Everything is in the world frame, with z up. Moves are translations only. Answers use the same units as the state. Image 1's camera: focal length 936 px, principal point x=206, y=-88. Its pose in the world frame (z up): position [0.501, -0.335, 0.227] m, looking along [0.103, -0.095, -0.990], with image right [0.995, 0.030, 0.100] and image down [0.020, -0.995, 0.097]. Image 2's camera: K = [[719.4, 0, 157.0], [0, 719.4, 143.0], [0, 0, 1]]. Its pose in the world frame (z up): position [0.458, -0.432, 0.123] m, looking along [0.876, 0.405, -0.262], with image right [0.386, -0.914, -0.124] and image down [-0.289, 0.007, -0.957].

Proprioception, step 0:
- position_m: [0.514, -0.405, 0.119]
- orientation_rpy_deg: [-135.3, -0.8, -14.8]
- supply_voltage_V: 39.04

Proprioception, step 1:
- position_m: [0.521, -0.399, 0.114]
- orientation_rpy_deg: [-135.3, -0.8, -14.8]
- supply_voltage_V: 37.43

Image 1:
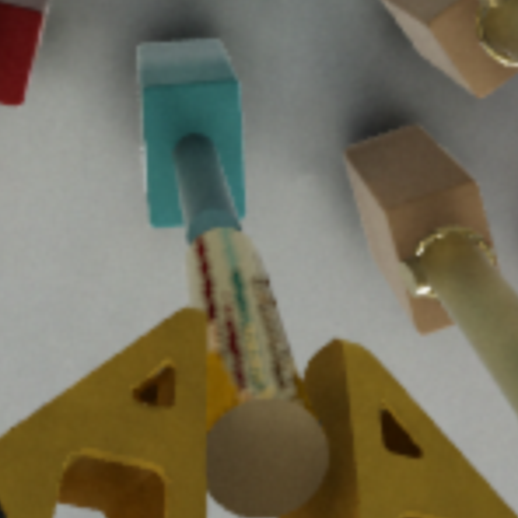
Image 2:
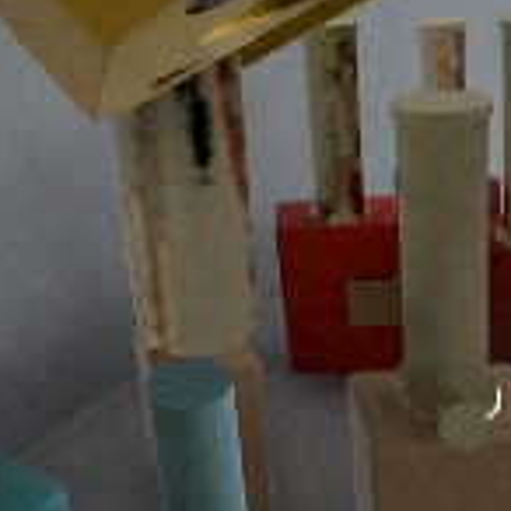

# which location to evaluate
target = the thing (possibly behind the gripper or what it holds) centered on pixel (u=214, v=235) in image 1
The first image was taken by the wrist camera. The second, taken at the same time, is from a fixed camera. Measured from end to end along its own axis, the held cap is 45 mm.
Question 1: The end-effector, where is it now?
[0.521, -0.399, 0.114]
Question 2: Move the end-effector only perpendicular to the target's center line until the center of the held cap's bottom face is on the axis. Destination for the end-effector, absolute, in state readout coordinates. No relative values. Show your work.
Now at [0.521, -0.399, 0.114]
Move by [-0.001, 0.002, 0.000]
x: 0.521 - 0.001 = 0.520
y: -0.399 + 0.002 = -0.397
z: 0.114 + 0.000 = 0.114
=> [0.520, -0.397, 0.114]
